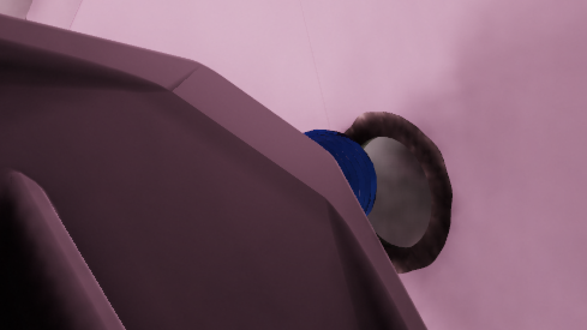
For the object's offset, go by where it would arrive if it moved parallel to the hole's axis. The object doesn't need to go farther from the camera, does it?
No, it doesn't.
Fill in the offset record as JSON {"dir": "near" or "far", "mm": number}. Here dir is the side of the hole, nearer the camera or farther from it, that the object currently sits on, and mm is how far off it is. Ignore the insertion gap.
{"dir": "far", "mm": 2.2}
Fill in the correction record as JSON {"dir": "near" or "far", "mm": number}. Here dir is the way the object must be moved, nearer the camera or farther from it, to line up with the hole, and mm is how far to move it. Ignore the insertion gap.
{"dir": "near", "mm": 2.2}
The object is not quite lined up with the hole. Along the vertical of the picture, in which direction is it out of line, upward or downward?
Upward
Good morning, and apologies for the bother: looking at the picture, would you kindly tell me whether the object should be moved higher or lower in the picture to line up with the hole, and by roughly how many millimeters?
Lower, by 2.1 mm
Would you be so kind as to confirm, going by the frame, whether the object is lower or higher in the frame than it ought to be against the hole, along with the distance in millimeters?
Higher, 2.1 mm
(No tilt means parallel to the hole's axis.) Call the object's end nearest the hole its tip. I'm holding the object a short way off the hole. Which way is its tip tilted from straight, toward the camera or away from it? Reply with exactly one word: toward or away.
away
